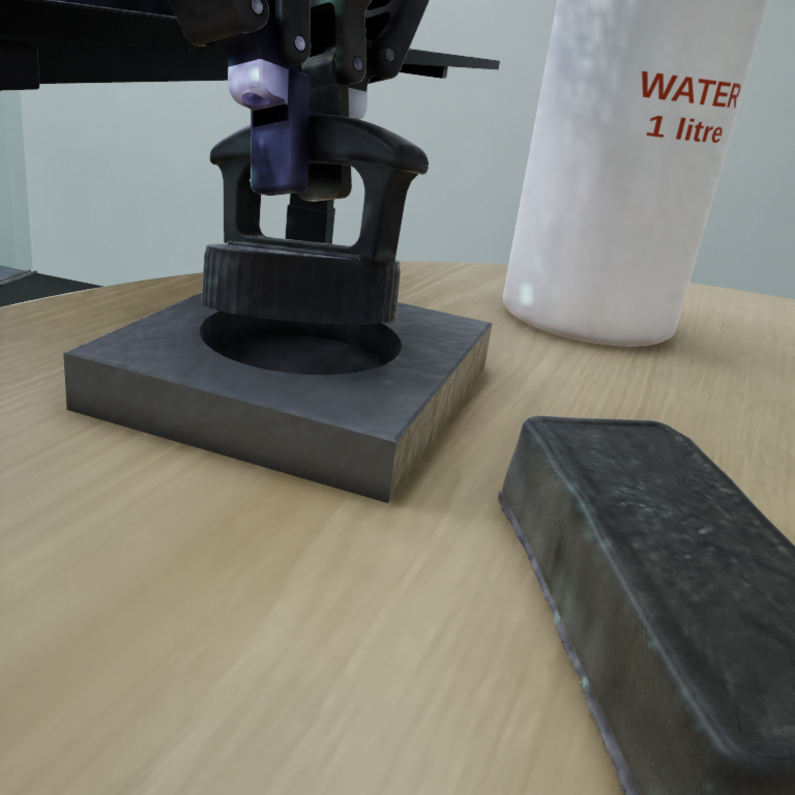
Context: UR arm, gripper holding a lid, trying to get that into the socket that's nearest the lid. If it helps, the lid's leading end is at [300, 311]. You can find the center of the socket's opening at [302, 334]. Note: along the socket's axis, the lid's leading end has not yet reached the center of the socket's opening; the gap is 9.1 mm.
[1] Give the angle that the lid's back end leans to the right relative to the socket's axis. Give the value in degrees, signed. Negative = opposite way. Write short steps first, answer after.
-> Leading end at [300, 311]
50 mm back along its center line: [309, 166]
If it were straight, that would be at [310, 168]
The difference has a component of 1.5 px to the left
At about 2.98 px/mm, that's 1.5 / 2.98 = 0.5 mm
Its back end leans asin(0.5 / 50) = 1° that way, so its leading end points to the right
Final answer: -1
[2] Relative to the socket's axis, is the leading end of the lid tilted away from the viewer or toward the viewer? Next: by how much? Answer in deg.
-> 13° toward
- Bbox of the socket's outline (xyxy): [199, 302, 401, 374]
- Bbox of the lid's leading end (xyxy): [201, 300, 395, 324]
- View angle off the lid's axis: 84°
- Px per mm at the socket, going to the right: 2.8
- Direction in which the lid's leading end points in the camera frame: [-0.09, 0.98, 0.20]
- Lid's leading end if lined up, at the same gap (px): [304, 310]
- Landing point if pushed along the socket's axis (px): [298, 335]
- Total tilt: 13°
